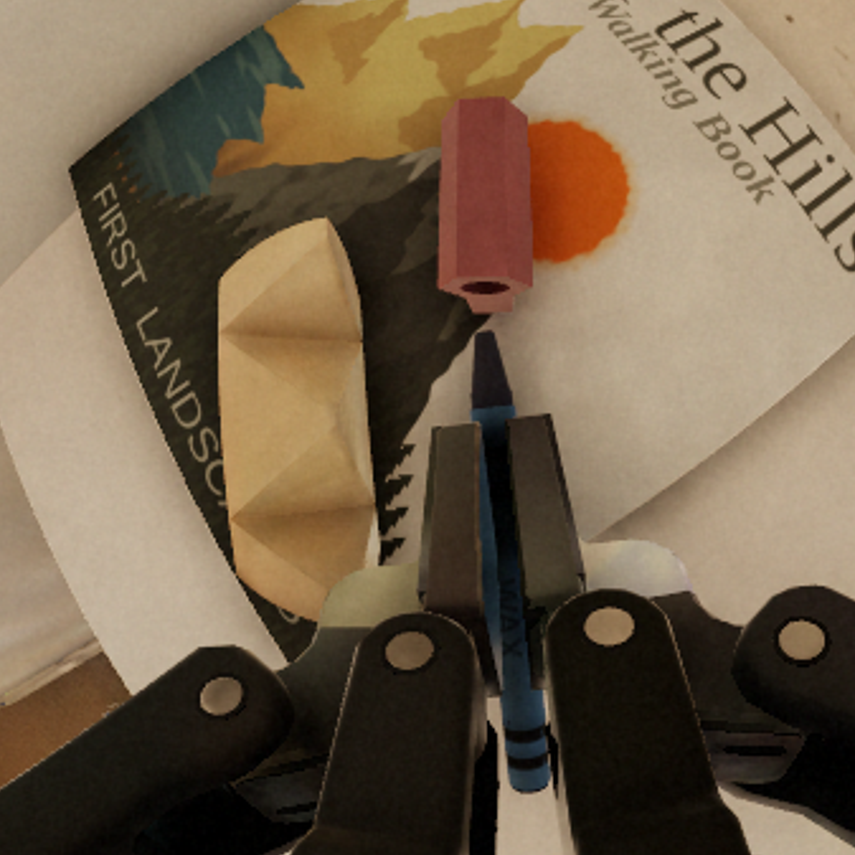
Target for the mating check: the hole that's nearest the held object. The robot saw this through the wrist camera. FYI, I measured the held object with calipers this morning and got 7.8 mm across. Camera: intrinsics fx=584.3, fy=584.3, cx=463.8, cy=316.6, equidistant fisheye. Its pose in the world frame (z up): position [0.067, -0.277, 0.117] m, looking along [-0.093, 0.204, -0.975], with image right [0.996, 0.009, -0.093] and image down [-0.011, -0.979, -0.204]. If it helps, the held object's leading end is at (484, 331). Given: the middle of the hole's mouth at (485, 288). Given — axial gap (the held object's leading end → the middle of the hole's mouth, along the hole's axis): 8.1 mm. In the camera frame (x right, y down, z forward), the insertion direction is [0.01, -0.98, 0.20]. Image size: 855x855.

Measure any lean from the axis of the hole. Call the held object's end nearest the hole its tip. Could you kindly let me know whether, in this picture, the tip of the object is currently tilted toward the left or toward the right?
The tip is tilted toward the left.
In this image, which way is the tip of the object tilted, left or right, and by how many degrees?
Left, 6.3 degrees
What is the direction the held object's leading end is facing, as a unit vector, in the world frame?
[-0.11, 0.99, 0.02]
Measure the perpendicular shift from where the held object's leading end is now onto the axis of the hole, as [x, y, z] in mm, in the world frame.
[0.0, 0.0, -1.7]
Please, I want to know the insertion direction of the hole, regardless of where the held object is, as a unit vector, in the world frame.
[0.00, 1.00, 0.00]
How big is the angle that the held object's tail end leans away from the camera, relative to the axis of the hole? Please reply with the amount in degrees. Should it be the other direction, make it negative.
1.0
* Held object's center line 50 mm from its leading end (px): (514, 619)
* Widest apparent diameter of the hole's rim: 49 px
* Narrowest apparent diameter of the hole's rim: 12 px
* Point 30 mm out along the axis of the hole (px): (484, 460)
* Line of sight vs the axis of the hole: 75.4 deg
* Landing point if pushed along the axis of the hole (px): (484, 285)
